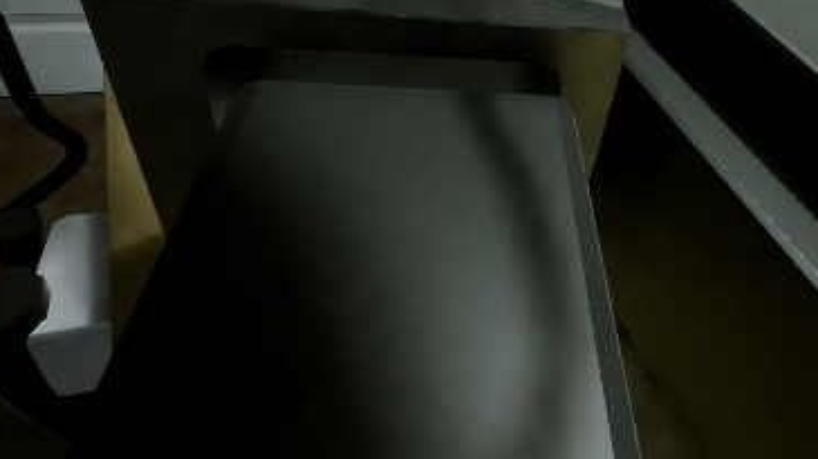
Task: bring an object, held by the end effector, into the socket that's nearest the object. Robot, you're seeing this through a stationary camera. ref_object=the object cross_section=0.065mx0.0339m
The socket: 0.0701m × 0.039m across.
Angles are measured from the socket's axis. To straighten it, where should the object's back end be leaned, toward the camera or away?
It should be leaned away from the camera.

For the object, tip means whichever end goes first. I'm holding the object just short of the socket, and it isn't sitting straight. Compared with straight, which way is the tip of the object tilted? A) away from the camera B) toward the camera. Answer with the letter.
A

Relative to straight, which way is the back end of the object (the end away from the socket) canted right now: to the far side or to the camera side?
Camera side

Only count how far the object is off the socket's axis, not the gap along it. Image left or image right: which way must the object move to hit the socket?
Image left

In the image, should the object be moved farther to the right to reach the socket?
No
